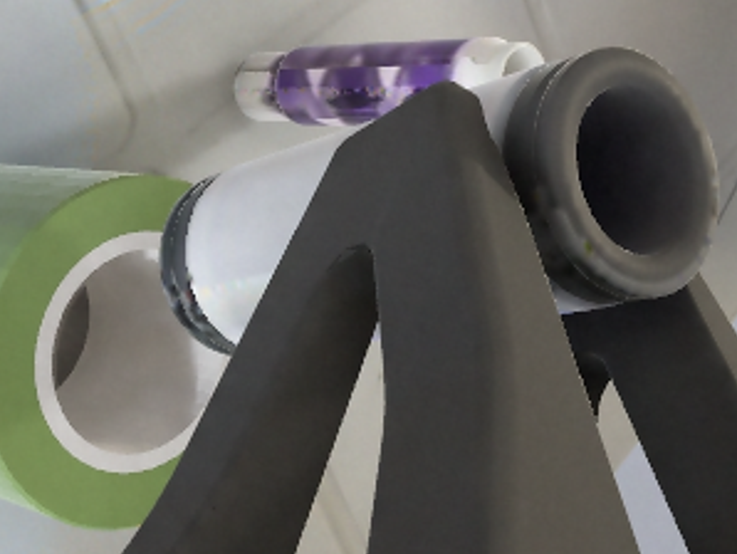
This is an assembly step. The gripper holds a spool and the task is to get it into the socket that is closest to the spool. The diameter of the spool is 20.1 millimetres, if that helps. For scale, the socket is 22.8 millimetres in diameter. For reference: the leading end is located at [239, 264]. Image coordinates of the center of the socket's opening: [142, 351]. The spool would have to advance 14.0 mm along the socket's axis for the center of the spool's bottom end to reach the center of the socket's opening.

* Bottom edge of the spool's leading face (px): [231, 357]
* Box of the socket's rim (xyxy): [51, 248, 223, 453]
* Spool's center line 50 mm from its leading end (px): [575, 184]
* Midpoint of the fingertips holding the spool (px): [498, 163]
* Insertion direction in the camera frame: [-0.72, 0.00, 0.70]
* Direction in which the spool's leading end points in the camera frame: [-0.64, 0.21, 0.74]
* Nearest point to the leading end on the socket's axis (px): [218, 367]
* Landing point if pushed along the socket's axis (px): [162, 253]
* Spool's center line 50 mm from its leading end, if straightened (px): [619, 313]
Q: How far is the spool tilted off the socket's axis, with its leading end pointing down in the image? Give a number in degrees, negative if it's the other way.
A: 11
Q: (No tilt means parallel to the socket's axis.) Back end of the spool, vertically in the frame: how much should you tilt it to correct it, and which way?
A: 11°, down
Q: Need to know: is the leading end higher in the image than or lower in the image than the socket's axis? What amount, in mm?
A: Higher, 11 mm
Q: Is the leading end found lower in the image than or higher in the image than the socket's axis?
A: Higher
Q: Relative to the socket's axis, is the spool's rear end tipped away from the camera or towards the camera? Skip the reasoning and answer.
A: Towards
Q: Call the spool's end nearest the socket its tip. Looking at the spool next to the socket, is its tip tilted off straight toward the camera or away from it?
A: Its tip is tilted off away from the camera.
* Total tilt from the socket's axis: 13 degrees
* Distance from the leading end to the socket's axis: 11 mm
